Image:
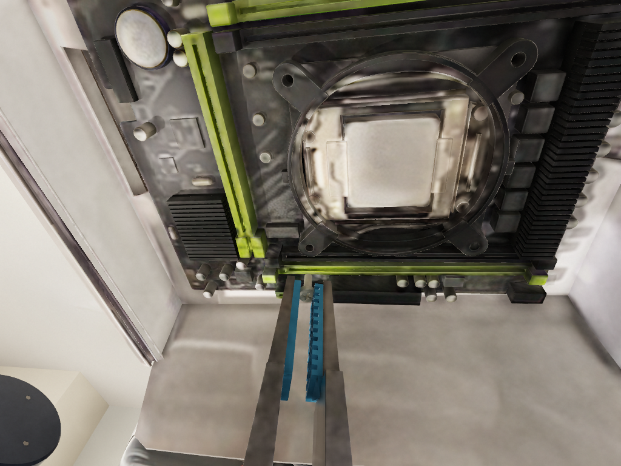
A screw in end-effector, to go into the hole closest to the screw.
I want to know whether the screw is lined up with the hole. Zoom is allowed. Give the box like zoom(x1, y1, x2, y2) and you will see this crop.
zoom(250, 230, 350, 330)
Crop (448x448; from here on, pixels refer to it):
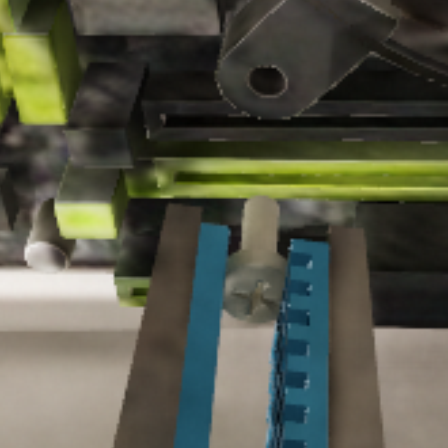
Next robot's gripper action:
Tilt the screw's tail end 4° left and 6° to the far side, pivoting on its leading end. Move the screw 2 mm left and 10 mm to the near side. Then slide it straight in.
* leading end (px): [261, 206]
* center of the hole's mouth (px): [267, 81]
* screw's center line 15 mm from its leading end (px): [255, 297]
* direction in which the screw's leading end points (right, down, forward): [0.04, -0.51, 0.86]
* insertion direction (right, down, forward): [0.12, -0.58, 0.81]
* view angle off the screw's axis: 38°
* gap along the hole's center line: 10 mm
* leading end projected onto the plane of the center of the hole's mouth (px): [272, 146]
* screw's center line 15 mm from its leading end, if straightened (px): [243, 306]
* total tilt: 7°
